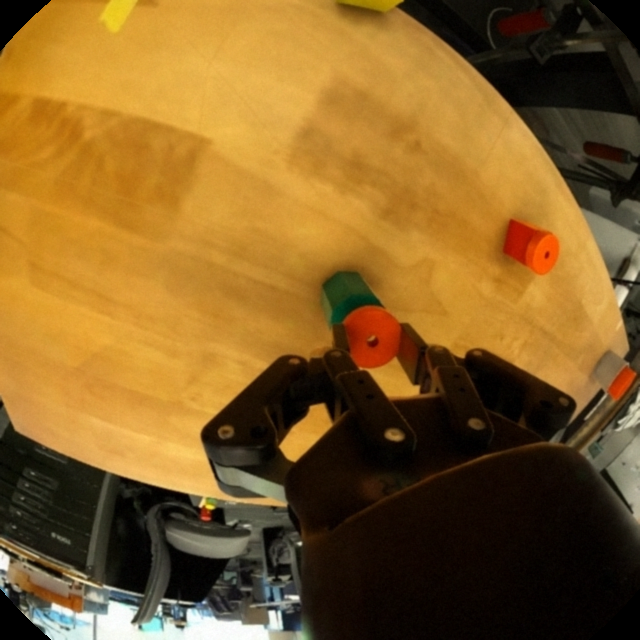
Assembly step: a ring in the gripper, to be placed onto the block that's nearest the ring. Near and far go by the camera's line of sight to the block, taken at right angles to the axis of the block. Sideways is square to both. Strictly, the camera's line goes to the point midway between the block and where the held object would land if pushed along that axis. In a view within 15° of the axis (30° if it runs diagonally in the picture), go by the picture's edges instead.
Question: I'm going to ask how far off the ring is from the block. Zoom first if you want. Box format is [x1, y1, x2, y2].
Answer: [300, 260, 420, 380]
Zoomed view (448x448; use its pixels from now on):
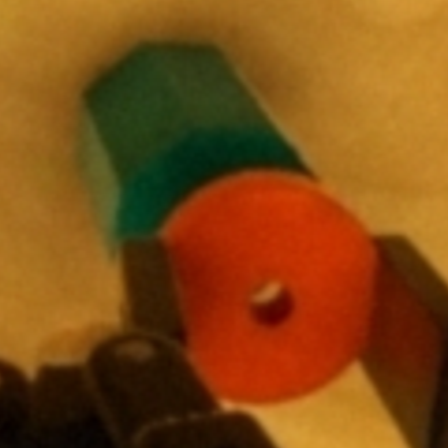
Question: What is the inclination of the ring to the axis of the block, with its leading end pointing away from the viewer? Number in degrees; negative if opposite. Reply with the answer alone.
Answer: 16
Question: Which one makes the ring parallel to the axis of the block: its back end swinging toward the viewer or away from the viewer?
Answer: Away
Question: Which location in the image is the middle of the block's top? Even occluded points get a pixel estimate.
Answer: (217, 224)
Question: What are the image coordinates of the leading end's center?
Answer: (258, 278)
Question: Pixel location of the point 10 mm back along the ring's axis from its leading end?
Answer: (271, 302)
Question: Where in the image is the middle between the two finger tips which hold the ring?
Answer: (260, 289)
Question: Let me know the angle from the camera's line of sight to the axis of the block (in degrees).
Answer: 37
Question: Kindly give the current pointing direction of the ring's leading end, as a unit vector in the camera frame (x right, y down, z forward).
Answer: [-0.03, -0.33, 0.94]
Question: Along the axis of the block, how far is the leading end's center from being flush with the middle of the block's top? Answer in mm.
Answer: 18 mm
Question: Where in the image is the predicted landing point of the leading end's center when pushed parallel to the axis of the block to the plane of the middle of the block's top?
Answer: (227, 220)
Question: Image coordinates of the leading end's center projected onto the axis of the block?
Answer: (247, 282)
